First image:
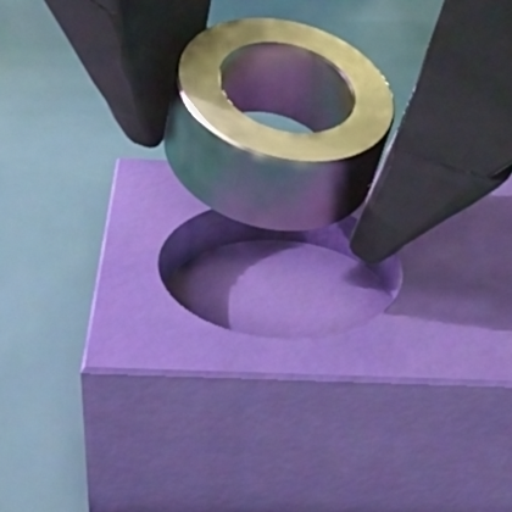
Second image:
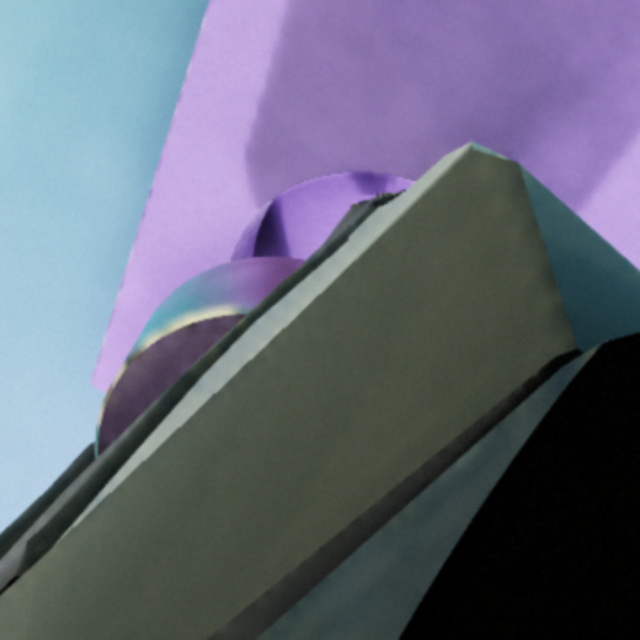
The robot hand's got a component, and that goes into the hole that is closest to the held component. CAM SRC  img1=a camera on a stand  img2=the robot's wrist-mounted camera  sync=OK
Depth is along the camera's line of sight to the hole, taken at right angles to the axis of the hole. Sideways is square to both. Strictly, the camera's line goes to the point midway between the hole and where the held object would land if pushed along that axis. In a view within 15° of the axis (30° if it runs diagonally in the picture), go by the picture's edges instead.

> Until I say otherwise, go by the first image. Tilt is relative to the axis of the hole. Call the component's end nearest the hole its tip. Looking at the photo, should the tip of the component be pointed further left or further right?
It should be pointed further right.
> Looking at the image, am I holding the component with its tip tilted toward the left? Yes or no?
Yes
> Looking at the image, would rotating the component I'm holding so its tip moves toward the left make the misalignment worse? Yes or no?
Yes
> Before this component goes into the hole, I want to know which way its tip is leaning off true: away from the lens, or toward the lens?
Away from the lens
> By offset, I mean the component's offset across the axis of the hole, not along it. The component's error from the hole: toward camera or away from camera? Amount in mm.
Away from camera, 3.7 mm.
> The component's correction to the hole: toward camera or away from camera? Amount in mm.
Toward camera, 3.7 mm.
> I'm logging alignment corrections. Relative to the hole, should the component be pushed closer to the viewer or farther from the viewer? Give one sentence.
It should be pushed closer to the viewer.
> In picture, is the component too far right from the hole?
No
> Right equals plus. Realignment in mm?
2.1 mm
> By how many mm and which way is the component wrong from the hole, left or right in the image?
2.1 mm left
